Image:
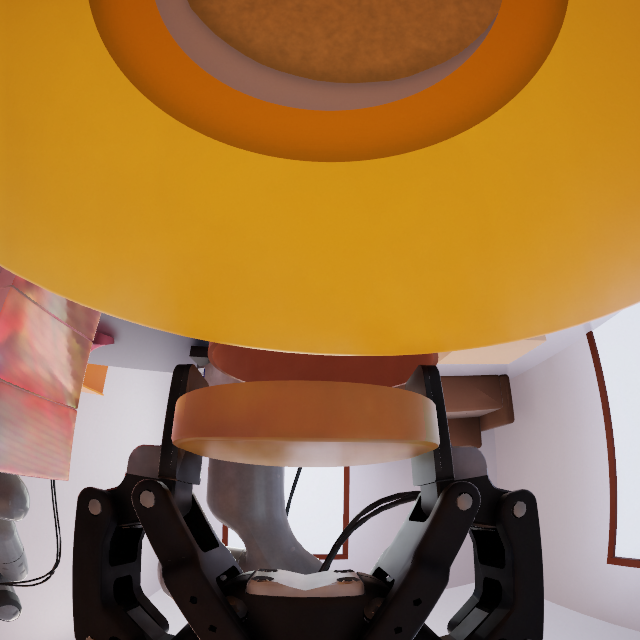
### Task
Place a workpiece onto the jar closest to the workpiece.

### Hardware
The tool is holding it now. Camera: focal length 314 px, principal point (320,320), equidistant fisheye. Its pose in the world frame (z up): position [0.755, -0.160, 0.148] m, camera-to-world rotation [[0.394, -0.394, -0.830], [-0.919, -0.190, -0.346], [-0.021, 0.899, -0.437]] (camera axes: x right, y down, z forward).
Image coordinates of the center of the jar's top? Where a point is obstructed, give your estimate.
(322,370)
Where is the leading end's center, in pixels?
(305,422)
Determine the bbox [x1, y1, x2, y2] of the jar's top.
[207, 320, 438, 394]
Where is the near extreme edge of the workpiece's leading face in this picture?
(301,380)
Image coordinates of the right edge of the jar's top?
(431,371)
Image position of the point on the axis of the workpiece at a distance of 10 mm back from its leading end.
(305,454)
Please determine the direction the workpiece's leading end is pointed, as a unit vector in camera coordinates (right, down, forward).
[-0.01, -0.86, 0.51]
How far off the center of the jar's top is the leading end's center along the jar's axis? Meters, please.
0.0173 m
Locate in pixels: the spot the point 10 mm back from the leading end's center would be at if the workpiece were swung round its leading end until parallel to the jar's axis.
(304,454)
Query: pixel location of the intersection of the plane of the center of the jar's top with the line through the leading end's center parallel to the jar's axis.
(307,369)
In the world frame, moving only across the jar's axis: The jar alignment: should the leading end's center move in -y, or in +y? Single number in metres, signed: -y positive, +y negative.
0.0045
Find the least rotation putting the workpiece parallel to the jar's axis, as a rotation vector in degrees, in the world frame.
[0, -5, 0]
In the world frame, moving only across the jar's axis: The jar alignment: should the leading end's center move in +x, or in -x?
+x
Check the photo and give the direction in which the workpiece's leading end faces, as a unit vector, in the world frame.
[-0.09, -0.01, -1.00]
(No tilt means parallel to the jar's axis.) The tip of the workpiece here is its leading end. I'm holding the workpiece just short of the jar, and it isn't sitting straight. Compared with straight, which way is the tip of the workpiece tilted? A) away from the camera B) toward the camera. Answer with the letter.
A
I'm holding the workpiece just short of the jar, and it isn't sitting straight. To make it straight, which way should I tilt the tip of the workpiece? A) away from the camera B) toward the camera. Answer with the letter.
B
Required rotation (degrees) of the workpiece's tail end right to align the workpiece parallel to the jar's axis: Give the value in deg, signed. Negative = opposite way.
-1
